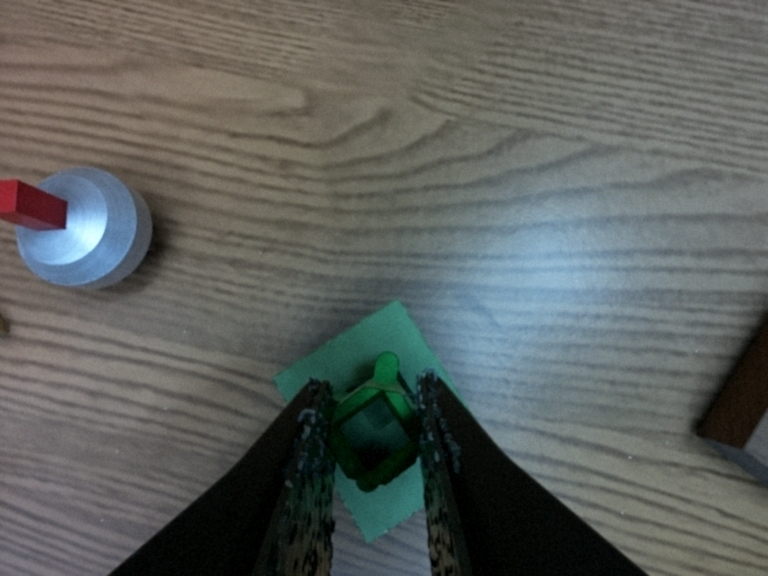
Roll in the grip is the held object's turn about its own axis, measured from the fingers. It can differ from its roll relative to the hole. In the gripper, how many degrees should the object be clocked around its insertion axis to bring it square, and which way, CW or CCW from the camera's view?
32° CW
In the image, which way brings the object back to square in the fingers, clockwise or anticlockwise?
clockwise
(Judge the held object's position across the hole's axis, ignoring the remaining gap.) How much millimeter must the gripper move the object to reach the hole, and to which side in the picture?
0.8 mm to the left
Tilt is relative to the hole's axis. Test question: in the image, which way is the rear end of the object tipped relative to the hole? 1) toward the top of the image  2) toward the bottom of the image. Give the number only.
1
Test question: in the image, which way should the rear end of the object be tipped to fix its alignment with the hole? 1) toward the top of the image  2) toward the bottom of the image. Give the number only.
2
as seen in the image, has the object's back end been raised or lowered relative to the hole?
it's been raised.
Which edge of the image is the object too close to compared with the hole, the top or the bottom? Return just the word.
top
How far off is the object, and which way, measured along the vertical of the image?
5.5 mm toward the top
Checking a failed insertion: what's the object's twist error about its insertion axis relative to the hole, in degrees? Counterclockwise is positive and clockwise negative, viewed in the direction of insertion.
3°
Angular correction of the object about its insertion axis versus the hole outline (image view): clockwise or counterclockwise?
clockwise
